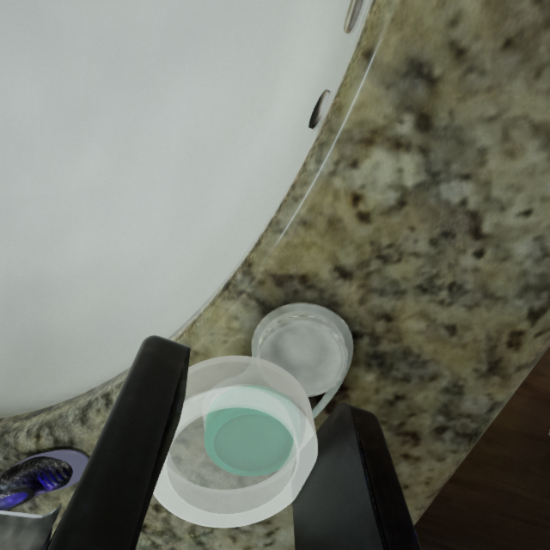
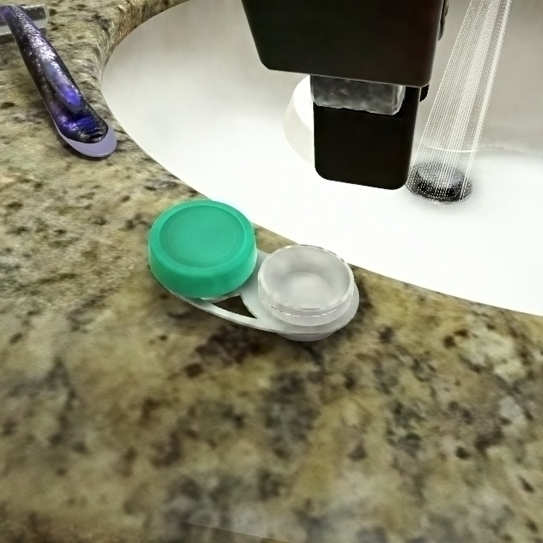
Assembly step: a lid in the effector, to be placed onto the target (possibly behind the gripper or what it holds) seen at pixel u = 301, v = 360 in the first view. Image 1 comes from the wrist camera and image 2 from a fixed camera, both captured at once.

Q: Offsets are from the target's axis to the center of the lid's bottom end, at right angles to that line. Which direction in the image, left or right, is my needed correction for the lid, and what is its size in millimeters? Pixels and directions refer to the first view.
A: Right, 14.5 mm

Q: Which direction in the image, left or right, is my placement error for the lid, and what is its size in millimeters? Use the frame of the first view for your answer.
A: Left, 14.5 mm

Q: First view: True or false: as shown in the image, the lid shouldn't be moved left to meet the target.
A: True

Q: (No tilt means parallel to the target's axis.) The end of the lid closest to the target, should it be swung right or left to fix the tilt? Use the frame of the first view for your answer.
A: It should be swung right.

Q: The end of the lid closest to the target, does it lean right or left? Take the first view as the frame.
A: It leans left.

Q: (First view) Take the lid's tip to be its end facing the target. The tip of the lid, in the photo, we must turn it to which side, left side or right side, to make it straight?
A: right

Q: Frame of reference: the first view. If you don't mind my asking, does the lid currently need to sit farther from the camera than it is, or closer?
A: farther

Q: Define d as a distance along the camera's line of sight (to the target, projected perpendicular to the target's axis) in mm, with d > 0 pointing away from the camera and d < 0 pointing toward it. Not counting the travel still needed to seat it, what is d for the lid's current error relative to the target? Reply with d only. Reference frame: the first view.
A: -7.8

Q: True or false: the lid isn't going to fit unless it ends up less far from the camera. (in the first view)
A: False

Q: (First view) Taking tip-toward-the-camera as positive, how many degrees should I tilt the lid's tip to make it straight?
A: 6 degrees

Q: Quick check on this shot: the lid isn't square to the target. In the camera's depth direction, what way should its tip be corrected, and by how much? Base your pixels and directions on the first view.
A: Toward the camera, 6°
